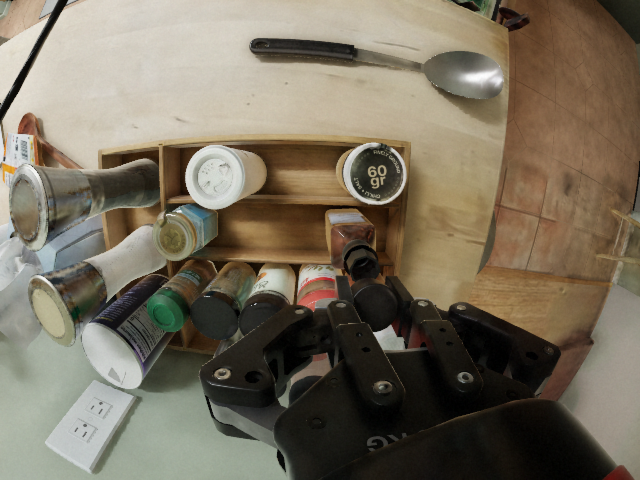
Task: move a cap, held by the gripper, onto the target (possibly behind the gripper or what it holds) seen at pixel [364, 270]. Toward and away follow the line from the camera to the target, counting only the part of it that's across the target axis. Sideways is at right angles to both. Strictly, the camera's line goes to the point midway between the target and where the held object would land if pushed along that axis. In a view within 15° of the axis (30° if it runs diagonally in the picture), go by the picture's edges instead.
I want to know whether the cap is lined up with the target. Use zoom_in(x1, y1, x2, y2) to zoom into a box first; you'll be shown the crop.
zoom_in(310, 230, 430, 350)
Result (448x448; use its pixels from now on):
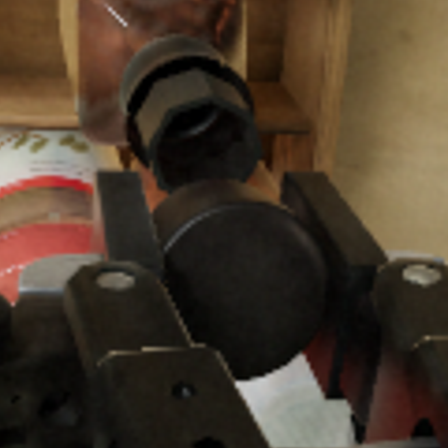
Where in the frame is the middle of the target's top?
(204, 151)
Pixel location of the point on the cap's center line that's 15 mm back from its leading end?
(234, 284)
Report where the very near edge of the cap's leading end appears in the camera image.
(180, 187)
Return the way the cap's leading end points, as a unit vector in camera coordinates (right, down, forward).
[-0.03, -0.04, 1.00]
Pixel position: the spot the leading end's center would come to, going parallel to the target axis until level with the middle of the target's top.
(187, 192)
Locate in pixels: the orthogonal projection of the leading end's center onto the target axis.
(235, 213)
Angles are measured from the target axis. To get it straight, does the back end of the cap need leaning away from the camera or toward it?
Away from the camera
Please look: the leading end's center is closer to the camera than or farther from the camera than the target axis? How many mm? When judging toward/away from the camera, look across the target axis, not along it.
6 mm farther
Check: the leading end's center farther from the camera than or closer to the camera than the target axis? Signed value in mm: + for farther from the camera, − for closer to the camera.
6
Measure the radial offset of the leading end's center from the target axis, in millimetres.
8
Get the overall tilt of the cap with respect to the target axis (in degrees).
13
